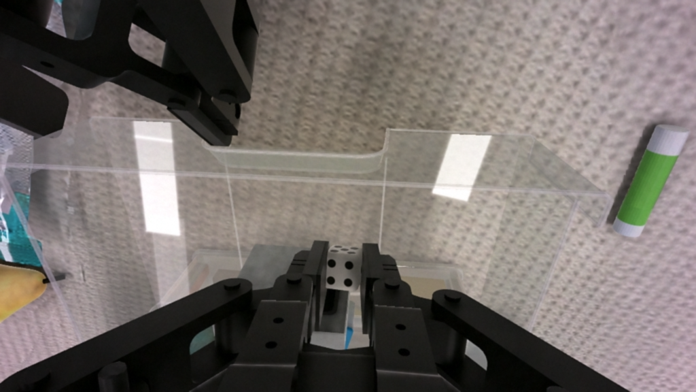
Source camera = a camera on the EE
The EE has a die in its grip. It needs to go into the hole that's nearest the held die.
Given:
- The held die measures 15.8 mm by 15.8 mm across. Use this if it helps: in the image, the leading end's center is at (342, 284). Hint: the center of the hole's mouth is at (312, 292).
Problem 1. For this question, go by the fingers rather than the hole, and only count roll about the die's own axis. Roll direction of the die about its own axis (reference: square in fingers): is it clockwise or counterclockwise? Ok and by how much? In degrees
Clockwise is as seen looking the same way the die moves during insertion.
10° clockwise
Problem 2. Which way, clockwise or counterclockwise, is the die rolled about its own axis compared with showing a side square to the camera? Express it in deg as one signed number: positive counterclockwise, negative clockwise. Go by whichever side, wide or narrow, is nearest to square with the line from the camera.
-11
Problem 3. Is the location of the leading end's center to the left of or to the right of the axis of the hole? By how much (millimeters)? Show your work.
Leading end at (342, 284), hole at (312, 292)
Gap along the axis ≈ 5.7 mm
Pushed straight in, it lands at (342, 294)
Its miss has a component of 30.2 px right
Scale that way ≈ 2.23 px/mm
Offset = 30.2 / 2.23 = 13.5 mm
So: 13.5 mm right
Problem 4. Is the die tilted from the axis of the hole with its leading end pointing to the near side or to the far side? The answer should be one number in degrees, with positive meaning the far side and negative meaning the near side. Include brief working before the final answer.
If it were straight, the die would be seen about 48° from end-on
It's seen about 69° from end-on
Its rear end leans 69 - 48 = 21° to the far side, so its leading end points to the near side
So: -21
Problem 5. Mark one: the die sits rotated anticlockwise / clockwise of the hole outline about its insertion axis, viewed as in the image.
clockwise
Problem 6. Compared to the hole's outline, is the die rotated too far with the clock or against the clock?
with
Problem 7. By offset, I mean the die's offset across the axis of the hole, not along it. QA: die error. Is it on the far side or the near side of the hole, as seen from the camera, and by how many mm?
Near side, 1.2 mm
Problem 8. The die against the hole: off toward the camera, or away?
toward the camera
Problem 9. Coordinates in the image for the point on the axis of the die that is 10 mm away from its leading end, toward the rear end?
(343, 262)
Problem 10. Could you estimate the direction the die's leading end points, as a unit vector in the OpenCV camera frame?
[-0.05, 0.99, 0.12]
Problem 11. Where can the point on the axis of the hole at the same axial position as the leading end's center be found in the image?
(312, 283)
